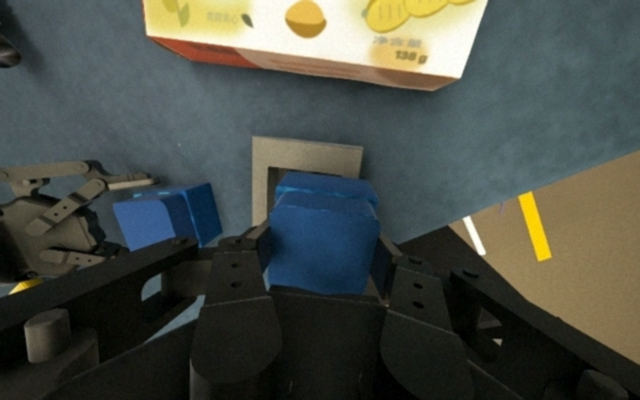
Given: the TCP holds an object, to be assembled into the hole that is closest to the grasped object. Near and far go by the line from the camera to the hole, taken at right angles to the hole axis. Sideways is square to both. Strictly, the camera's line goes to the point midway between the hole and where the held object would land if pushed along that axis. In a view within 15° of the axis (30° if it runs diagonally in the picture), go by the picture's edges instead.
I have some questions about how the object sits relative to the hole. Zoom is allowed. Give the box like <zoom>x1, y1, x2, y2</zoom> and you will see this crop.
<zoom>240, 70, 440, 270</zoom>
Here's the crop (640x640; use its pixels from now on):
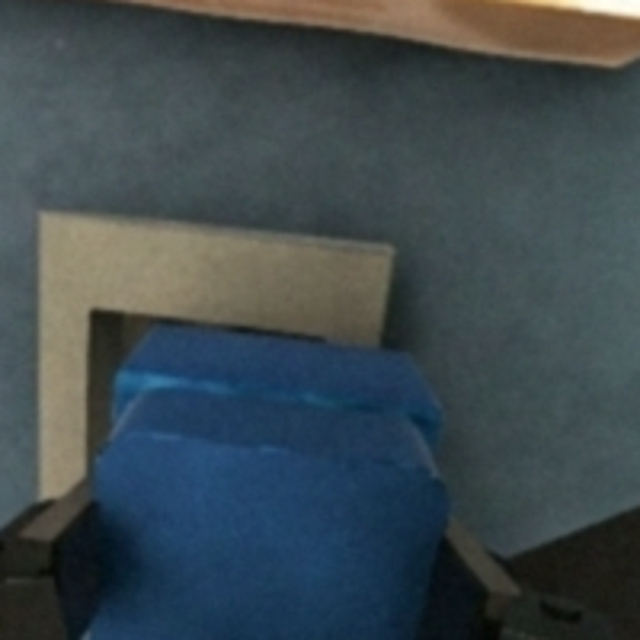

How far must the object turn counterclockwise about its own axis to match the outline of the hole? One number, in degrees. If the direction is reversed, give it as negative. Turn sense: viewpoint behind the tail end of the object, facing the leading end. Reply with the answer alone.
+1.0

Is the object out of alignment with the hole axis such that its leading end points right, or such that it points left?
left

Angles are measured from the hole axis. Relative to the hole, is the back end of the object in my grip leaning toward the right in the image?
Yes

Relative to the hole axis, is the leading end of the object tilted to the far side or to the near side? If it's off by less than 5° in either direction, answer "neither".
neither
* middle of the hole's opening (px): [196, 436]
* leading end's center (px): [266, 456]
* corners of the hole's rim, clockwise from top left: [88, 306], [327, 337], [297, 558], [83, 522]
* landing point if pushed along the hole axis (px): [271, 444]
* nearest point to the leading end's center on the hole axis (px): [187, 447]
